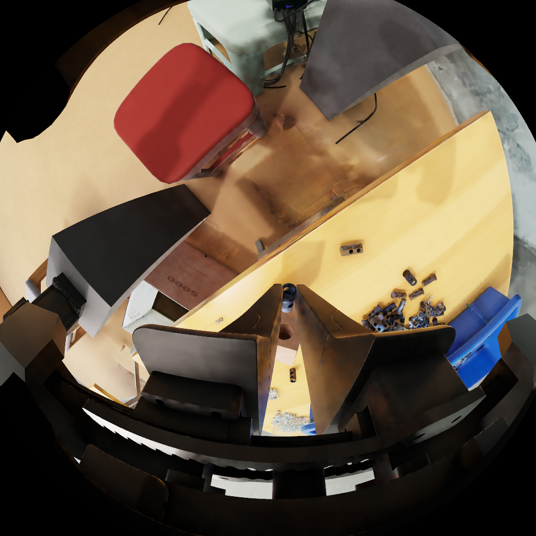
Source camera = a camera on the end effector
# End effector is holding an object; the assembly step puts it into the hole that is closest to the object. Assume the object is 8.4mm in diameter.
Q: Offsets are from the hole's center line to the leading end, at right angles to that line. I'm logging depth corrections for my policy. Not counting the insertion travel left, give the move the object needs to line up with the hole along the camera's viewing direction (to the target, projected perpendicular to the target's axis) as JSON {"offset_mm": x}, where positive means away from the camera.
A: {"offset_mm": -8.9}
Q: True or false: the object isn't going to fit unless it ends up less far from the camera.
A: True
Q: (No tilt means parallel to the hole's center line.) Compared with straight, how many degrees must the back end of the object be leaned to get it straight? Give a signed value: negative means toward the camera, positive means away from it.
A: +8°
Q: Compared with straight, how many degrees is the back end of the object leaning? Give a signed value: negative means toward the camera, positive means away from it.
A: -8°
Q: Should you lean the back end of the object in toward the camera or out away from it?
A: away
